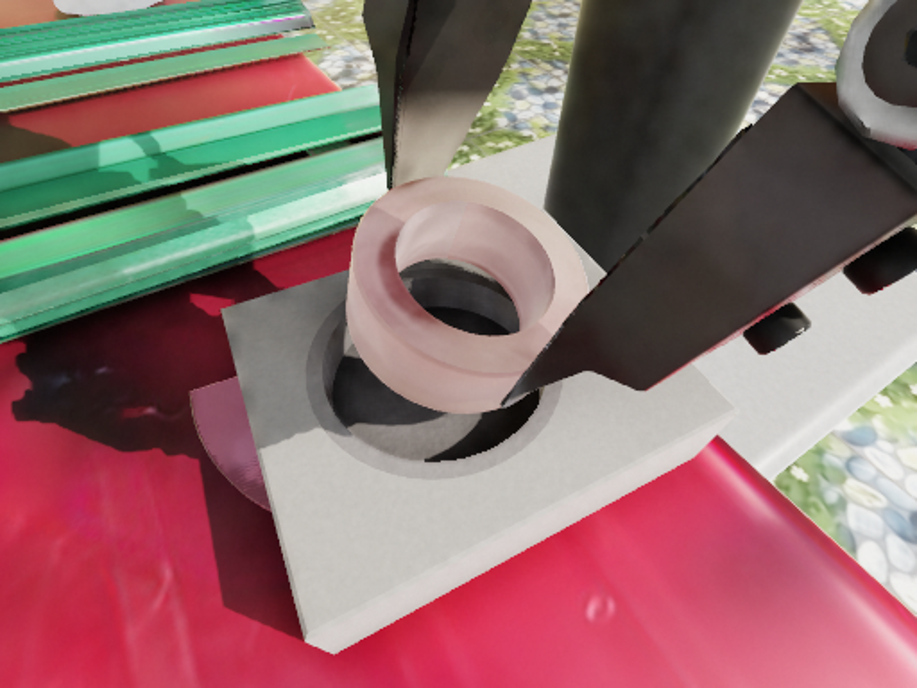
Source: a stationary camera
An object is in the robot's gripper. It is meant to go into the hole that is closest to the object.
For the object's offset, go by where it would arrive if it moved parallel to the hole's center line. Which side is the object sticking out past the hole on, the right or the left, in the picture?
right

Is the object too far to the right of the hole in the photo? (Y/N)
Y

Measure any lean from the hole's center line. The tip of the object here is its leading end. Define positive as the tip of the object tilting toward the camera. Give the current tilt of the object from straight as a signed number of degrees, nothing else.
-8

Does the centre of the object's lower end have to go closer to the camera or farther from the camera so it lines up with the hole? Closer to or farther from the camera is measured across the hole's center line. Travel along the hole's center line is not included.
closer

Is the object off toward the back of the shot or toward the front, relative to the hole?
Toward the back

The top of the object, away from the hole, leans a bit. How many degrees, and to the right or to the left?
14° to the right

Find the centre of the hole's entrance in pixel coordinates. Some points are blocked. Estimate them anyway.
(435, 356)

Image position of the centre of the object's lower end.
(453, 315)

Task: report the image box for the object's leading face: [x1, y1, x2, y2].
[346, 233, 550, 414]

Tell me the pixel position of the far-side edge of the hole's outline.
(436, 277)

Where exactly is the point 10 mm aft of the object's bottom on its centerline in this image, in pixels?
(467, 286)

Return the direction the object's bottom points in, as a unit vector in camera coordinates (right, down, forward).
[-0.26, 0.48, 0.84]

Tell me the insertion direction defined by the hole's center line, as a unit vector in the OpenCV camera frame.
[-0.02, 0.61, 0.79]

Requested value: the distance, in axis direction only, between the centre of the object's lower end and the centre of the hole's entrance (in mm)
6.8

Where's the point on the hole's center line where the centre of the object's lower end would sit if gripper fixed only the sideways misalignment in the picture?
(434, 335)

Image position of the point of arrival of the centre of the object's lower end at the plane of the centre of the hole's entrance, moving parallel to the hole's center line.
(453, 336)

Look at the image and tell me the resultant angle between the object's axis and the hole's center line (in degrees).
16
